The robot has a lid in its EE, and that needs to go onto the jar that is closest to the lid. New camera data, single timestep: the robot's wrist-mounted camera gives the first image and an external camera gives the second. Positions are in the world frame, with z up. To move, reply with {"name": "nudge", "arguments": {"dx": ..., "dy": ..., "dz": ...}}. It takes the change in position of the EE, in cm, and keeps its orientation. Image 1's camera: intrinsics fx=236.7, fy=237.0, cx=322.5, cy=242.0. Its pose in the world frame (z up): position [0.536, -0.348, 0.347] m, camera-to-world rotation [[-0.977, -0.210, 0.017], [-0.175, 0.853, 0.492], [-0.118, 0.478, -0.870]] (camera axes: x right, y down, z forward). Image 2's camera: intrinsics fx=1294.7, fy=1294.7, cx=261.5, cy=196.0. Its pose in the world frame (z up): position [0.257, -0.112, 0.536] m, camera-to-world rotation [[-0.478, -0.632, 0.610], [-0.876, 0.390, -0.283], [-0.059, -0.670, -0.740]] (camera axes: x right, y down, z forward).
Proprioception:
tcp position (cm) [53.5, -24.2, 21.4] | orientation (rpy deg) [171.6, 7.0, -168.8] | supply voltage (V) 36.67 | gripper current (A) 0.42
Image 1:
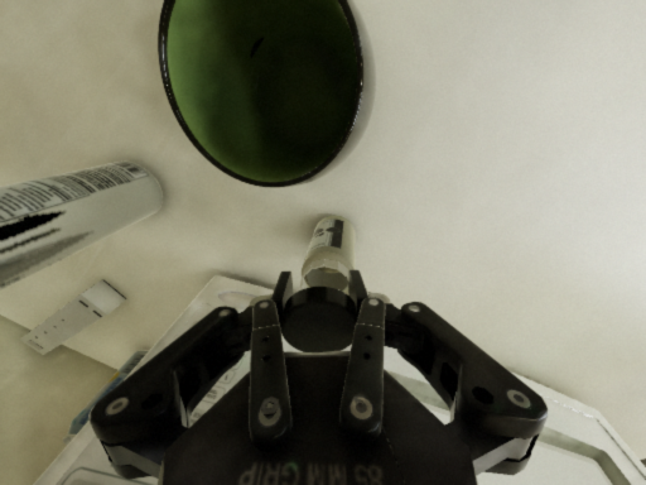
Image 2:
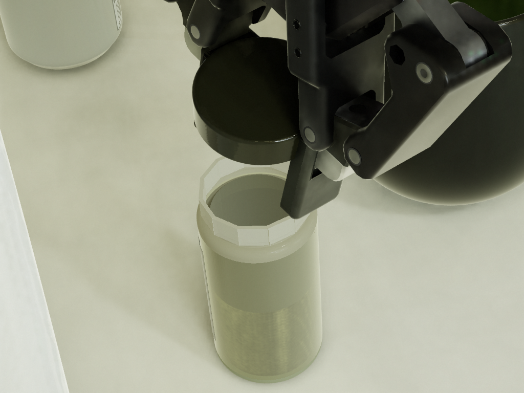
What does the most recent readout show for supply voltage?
36.67 V
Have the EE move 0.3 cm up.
{"name": "nudge", "arguments": {"dx": 0.0, "dy": 0.0, "dz": 0.3}}
